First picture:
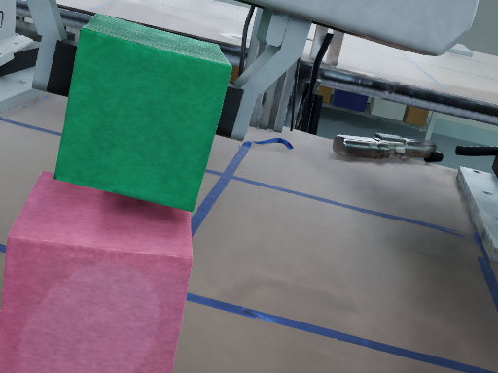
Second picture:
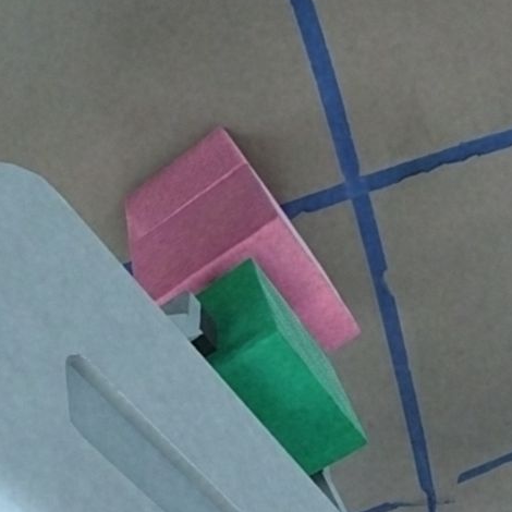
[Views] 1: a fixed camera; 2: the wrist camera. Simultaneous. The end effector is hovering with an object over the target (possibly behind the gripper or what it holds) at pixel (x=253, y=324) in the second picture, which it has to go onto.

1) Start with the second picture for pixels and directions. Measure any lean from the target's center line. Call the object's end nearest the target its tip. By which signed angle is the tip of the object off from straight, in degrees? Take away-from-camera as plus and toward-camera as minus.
+6°
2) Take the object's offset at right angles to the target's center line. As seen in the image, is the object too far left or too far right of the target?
Too far left
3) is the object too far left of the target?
yes
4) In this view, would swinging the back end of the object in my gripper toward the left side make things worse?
Yes
